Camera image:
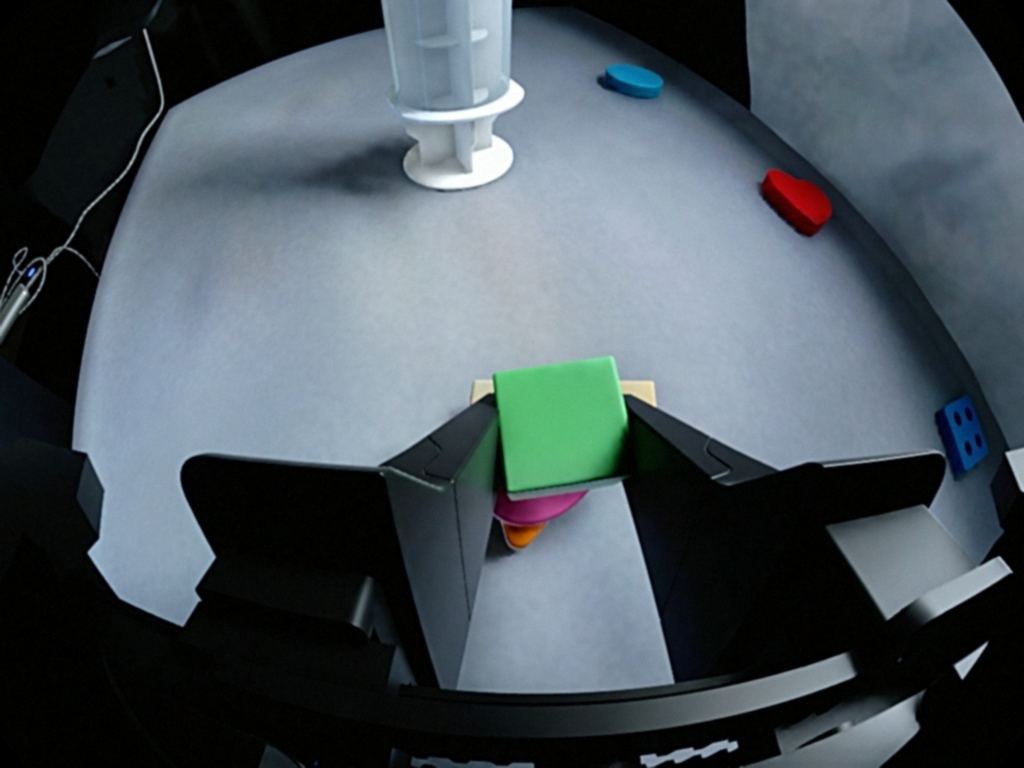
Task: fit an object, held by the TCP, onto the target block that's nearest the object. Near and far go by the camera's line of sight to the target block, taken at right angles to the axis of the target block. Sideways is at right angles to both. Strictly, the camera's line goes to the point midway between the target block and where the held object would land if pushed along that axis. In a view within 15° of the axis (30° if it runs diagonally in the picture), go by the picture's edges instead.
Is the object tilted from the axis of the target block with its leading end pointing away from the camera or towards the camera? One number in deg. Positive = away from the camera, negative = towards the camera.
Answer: 8

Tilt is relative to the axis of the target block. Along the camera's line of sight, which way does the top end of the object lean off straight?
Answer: Toward the camera

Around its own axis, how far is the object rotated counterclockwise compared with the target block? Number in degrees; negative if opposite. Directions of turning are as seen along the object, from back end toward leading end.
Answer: 7

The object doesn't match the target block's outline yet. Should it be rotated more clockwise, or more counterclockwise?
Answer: It should be rotated more clockwise.

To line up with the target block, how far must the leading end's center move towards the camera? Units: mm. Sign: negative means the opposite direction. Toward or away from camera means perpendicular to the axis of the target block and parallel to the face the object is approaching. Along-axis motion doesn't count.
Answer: -12

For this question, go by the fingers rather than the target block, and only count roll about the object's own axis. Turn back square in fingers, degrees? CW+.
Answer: +8°

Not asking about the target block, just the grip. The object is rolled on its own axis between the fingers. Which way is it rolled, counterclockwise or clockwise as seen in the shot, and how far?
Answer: Counterclockwise, 8°
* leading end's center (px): (555, 444)
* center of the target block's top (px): (565, 412)
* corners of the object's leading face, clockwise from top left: (498, 403), (598, 389), (616, 485), (510, 501)
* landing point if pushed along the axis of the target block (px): (554, 448)
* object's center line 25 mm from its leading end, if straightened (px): (568, 409)
